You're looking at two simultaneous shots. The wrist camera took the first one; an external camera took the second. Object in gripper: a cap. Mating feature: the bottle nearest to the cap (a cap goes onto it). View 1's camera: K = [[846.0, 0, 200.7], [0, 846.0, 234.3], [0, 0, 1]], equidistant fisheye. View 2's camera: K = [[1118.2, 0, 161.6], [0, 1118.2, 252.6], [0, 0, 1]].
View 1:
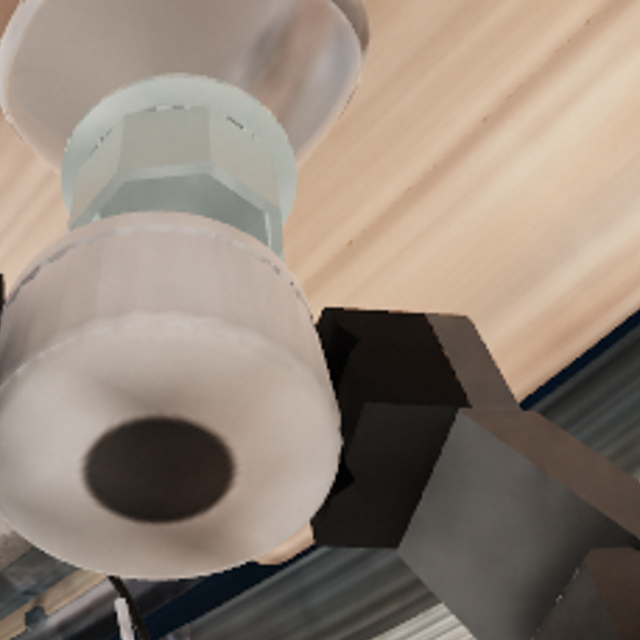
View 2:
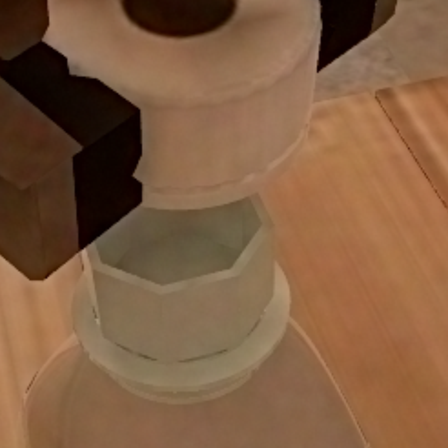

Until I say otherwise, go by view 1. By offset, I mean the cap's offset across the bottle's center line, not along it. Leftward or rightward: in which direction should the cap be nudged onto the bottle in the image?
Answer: Rightward
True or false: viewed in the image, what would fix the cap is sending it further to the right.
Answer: True
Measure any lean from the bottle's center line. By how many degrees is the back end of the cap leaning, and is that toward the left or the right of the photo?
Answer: 2°, toward the right.
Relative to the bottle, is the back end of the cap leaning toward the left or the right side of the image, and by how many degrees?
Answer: Toward the right side, 2 degrees
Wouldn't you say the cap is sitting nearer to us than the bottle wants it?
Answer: Yes
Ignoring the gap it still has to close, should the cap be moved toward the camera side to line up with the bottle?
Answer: No
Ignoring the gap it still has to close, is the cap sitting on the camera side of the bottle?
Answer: Yes
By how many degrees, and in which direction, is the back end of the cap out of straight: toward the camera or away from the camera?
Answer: 6°, toward the camera
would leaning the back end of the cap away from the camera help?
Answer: yes
